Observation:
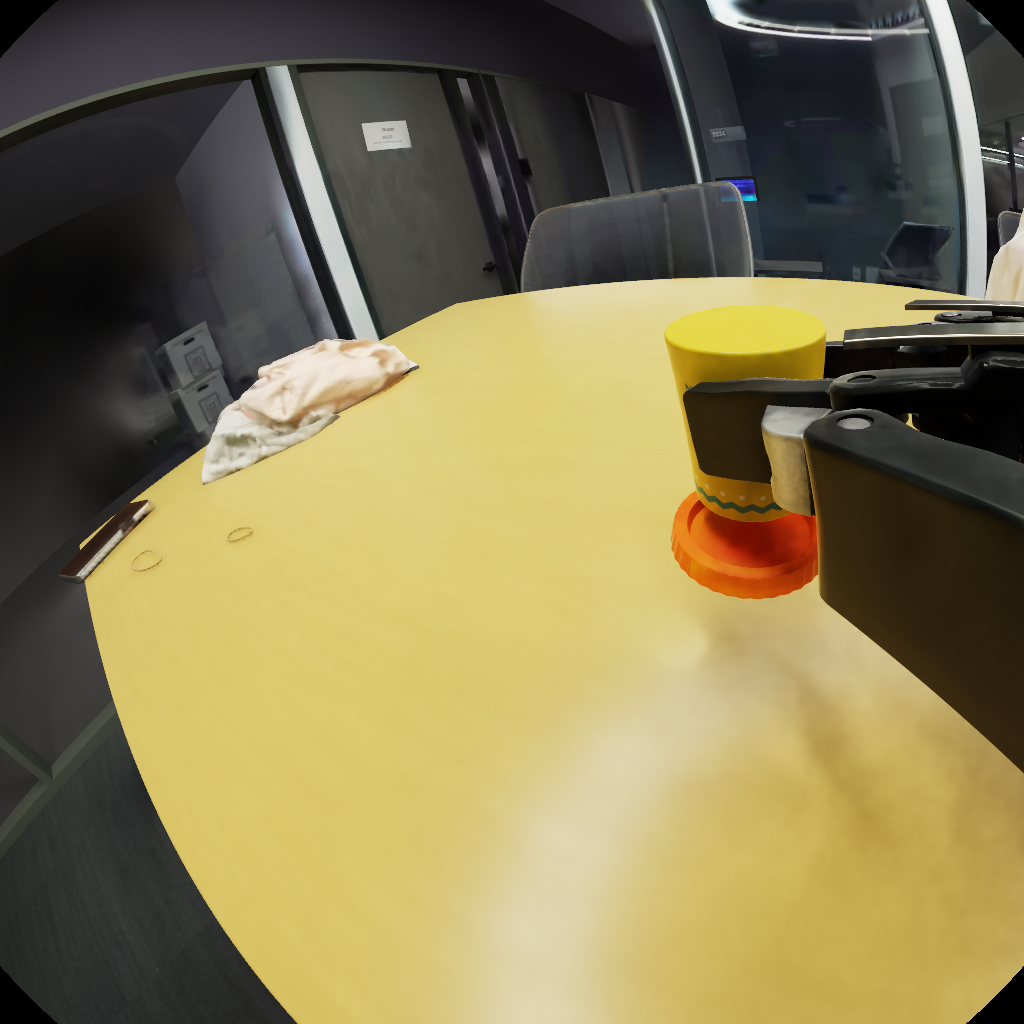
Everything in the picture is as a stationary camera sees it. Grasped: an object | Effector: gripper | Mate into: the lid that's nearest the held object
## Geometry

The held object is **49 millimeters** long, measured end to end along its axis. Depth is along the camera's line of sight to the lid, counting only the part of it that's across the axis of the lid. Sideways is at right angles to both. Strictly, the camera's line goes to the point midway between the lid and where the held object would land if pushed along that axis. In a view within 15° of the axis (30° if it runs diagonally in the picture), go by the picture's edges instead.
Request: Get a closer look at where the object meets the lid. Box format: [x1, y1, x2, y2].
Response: [570, 300, 920, 650]
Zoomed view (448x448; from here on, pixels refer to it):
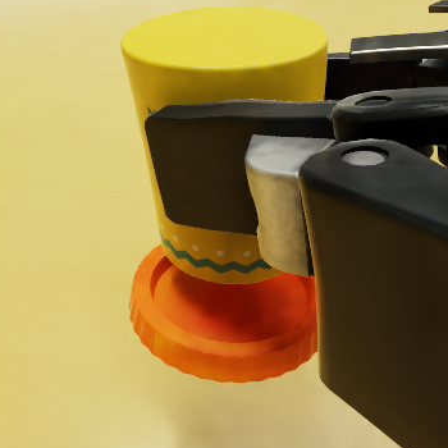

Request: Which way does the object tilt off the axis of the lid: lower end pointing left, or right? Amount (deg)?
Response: Right, 1 degree

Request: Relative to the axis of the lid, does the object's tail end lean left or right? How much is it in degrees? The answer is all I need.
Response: Left, 1 degree

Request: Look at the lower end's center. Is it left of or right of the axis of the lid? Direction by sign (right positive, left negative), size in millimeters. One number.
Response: -1

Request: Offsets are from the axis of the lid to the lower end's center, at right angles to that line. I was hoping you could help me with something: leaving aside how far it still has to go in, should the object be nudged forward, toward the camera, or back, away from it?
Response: forward

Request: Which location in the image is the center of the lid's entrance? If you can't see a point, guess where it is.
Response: (232, 282)

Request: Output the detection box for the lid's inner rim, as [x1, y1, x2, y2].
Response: [150, 235, 313, 341]

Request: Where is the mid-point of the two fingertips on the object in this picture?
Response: (223, 130)

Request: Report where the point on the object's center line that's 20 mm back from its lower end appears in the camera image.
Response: (231, 161)

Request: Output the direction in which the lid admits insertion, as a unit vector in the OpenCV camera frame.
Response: [0.25, 0.80, 0.55]

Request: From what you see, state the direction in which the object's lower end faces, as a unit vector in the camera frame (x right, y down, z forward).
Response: [0.28, 0.79, 0.55]

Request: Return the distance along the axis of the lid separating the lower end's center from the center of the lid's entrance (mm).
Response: 8 mm

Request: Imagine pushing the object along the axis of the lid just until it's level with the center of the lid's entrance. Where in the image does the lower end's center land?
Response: (231, 264)

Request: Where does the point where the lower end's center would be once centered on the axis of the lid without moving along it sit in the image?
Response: (234, 256)

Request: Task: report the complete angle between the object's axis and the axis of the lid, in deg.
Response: 2 degrees
